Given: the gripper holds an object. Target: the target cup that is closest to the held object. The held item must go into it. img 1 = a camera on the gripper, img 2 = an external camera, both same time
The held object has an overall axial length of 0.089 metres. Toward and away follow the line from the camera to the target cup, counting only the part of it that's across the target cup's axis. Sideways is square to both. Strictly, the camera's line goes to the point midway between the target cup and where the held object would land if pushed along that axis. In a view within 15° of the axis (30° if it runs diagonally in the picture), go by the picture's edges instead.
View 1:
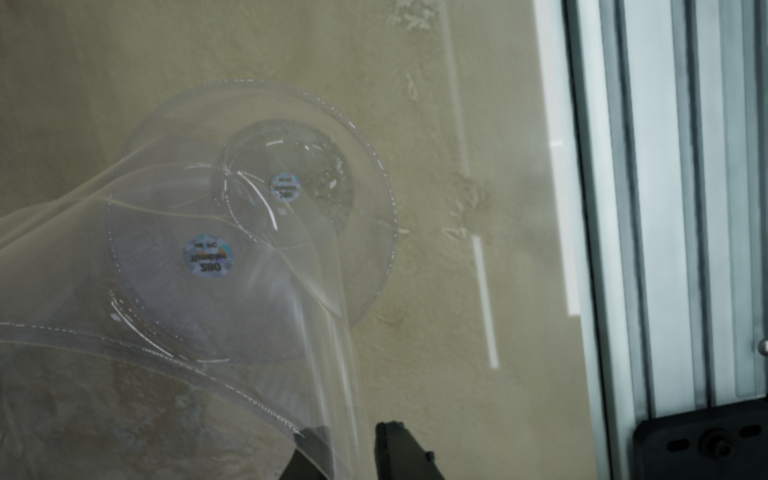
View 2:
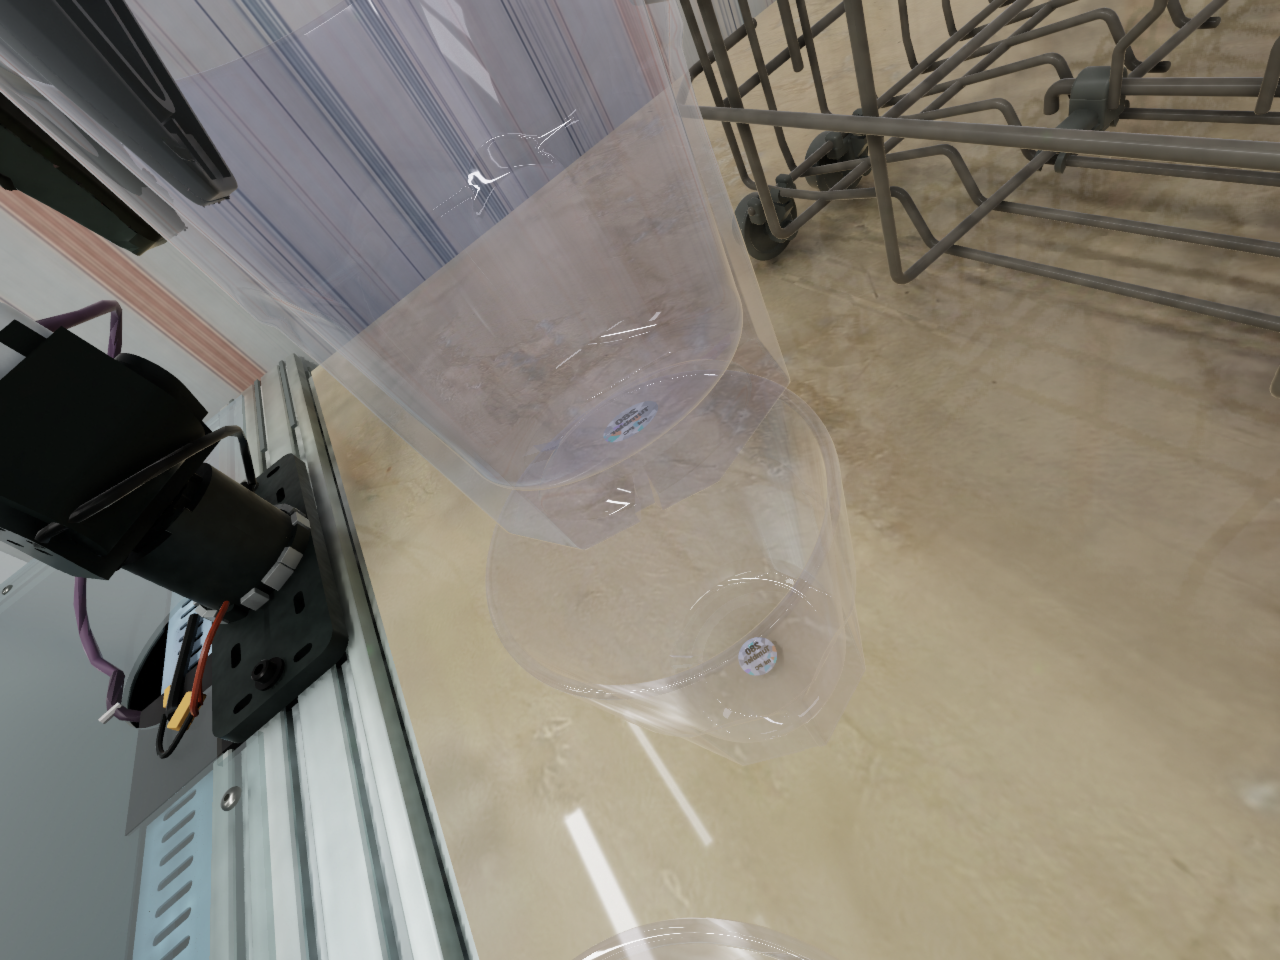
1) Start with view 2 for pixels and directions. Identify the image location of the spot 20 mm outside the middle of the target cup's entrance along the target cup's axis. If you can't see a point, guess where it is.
(599, 448)
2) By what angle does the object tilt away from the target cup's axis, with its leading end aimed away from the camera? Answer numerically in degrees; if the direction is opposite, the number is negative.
-15
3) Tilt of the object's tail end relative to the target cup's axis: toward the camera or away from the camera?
away
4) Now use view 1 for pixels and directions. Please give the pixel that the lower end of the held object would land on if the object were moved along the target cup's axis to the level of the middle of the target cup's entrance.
(223, 237)
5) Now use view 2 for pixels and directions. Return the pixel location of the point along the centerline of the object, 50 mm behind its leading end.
(481, 197)
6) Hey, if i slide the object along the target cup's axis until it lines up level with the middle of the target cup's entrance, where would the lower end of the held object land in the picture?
(669, 479)
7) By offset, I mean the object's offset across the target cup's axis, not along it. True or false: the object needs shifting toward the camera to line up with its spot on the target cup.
True
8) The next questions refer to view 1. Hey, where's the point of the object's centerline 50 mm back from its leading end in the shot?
(152, 382)
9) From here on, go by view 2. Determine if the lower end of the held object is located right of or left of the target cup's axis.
right
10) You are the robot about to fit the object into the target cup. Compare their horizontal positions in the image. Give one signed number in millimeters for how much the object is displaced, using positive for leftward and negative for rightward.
-8 mm
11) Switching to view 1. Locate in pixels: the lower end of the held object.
(210, 250)
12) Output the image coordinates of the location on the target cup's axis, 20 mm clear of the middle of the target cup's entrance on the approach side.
(238, 246)
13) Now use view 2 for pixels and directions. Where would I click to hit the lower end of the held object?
(638, 433)
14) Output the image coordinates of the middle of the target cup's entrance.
(643, 505)
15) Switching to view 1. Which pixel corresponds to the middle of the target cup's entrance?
(251, 229)
